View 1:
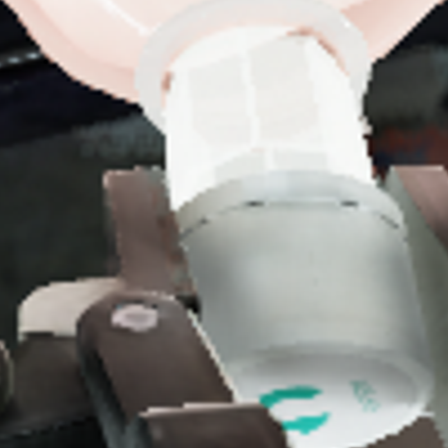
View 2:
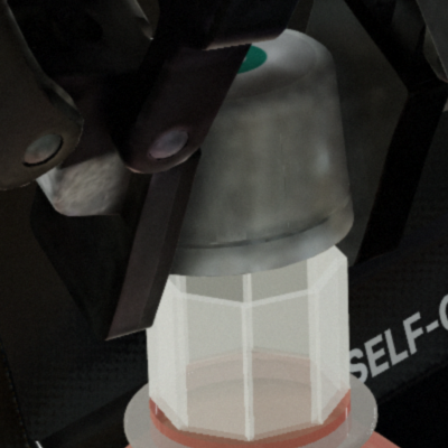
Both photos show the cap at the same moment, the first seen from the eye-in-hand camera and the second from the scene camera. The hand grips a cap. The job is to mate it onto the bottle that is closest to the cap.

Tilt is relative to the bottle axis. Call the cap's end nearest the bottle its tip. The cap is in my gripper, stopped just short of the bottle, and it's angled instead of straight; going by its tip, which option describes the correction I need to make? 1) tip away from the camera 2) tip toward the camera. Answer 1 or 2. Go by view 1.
1

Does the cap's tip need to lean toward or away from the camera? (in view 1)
It needs to lean away from the camera.

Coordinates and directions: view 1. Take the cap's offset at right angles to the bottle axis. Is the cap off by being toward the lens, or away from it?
Away from the lens, 2.1 mm.
